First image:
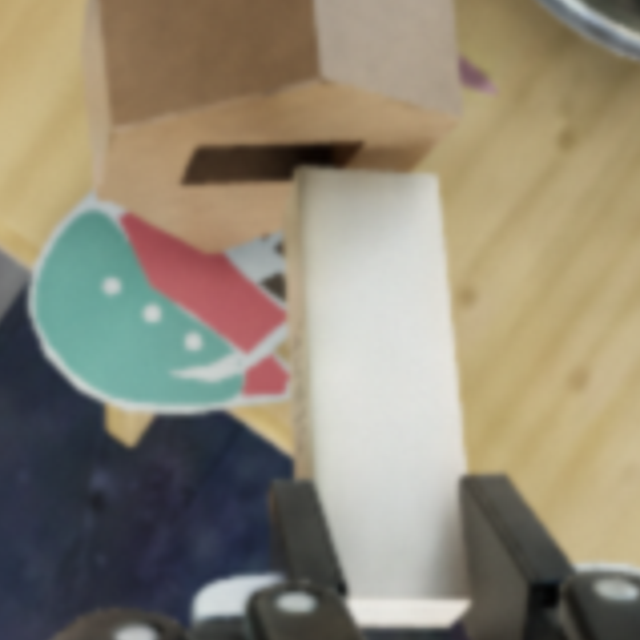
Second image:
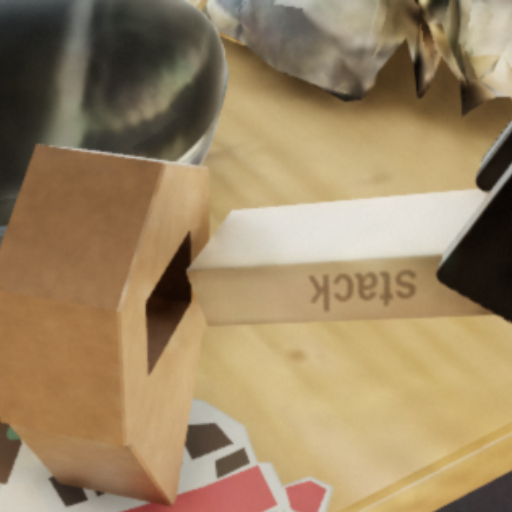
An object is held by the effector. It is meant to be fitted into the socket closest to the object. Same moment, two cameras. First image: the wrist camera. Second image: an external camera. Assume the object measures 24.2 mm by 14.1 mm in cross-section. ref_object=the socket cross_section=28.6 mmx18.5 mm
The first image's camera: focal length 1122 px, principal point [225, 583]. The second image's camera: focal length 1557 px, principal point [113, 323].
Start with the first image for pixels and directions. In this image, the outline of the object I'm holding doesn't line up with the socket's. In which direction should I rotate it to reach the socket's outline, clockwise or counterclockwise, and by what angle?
Clockwise, 2°.
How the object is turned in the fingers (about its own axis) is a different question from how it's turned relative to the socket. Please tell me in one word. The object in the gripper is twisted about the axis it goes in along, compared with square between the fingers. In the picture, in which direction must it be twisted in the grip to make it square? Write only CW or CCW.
CCW
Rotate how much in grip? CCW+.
+6°
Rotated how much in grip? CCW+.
-6°
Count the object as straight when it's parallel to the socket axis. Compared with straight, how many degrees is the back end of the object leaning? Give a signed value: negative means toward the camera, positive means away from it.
-20°
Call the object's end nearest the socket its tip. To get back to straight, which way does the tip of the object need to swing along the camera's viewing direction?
Toward the camera
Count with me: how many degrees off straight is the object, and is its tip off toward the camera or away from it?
20 degrees, away from the camera.
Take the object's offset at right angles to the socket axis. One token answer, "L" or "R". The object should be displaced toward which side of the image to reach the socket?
L
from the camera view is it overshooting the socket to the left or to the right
to the right
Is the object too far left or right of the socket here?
right
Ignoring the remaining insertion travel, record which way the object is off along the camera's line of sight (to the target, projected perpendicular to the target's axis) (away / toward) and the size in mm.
Away, 4.3 mm
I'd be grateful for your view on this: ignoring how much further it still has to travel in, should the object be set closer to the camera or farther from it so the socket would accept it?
closer
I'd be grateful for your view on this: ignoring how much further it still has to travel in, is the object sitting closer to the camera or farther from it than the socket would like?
farther
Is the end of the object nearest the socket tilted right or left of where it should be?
right
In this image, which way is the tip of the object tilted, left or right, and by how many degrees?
Right, 2 degrees
